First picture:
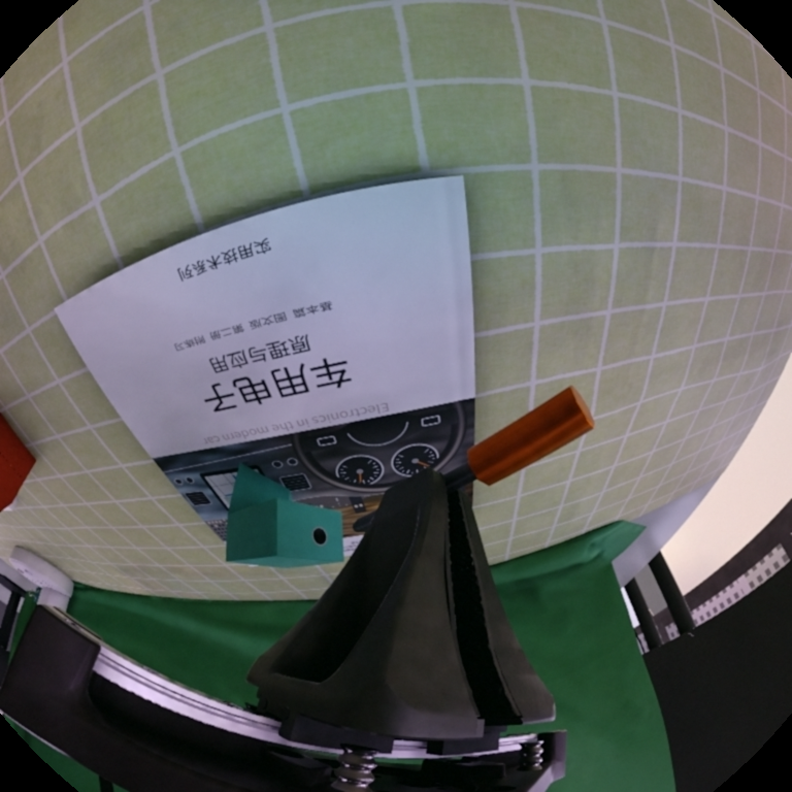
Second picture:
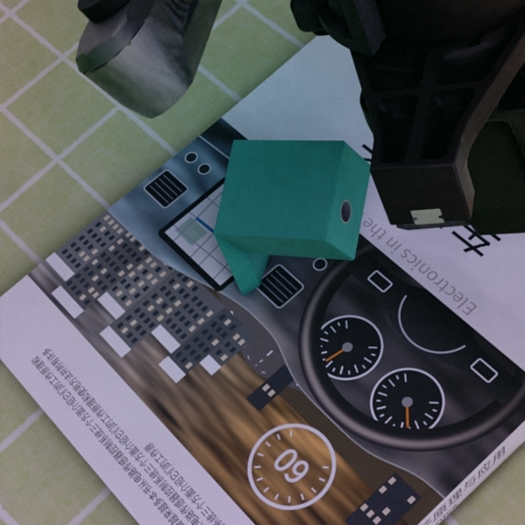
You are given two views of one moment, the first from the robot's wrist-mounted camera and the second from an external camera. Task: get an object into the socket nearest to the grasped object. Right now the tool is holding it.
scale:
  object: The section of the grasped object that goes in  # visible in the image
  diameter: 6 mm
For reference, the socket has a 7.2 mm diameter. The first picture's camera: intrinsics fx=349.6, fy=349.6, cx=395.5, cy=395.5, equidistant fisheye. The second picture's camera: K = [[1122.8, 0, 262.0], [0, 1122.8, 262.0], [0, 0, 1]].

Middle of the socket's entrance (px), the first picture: (319, 536)
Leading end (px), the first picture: (356, 527)
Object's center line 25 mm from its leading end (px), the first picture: (399, 507)
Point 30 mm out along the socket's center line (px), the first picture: (372, 524)
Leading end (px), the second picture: (397, 222)
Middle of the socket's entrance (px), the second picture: (346, 211)
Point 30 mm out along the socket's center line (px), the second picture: (427, 214)
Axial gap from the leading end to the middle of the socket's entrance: 0.019 m
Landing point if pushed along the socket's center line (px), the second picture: (345, 219)
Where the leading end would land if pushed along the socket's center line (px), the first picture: (324, 534)
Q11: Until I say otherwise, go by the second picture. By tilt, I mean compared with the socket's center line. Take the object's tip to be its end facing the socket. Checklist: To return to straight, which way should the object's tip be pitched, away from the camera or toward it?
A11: The tip should be pitched 7° away from the camera.
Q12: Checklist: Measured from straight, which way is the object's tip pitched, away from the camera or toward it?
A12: The tip is pitched 7° toward the camera.
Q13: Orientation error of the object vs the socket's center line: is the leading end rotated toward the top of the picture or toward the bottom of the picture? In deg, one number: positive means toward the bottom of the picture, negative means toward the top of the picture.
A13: 7
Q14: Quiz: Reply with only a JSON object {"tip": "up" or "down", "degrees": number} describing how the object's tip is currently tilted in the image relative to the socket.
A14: {"tip": "down", "degrees": 7}
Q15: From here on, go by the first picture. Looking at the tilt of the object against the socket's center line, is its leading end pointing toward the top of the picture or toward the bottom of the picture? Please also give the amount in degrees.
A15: 7 degrees down
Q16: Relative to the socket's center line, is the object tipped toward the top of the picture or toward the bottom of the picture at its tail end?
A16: Up
